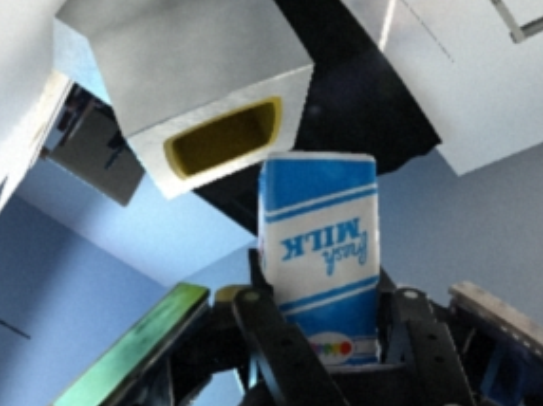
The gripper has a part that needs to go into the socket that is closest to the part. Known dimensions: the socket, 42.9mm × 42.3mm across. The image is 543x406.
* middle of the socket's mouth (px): (225, 142)
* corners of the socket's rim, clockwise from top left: (166, 141), (277, 97), (271, 143), (183, 179)
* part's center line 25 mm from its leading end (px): (313, 230)
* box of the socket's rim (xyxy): [166, 97, 277, 179]
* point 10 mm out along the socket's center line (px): (235, 163)
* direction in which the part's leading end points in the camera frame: [0.00, -1.00, 0.01]

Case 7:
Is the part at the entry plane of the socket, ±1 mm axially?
no
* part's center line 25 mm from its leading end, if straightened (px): (340, 224)
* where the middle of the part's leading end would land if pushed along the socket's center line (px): (286, 116)

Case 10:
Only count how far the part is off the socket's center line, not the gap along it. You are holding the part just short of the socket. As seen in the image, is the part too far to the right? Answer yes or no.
Yes

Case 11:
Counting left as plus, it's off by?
-26.1 mm

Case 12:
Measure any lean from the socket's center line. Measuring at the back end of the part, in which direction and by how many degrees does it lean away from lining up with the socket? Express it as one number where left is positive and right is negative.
+24°
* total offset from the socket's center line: 26.3 mm
